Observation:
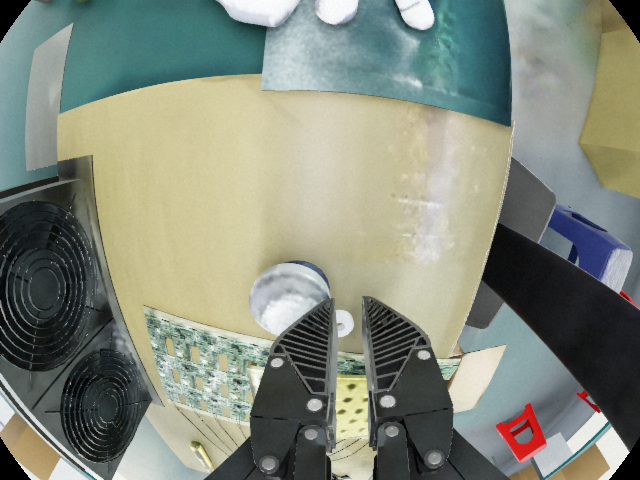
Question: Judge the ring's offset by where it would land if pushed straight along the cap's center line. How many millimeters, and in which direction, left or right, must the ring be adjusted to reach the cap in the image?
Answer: 27.3 mm, left
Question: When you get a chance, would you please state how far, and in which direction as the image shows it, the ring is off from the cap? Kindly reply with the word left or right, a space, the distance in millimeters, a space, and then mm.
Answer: right 27.3 mm
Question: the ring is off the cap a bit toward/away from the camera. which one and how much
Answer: away, 4.6 mm
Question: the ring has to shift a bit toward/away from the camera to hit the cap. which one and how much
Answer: toward, 4.6 mm
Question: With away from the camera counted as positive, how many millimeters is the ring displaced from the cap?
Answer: 4.6 mm
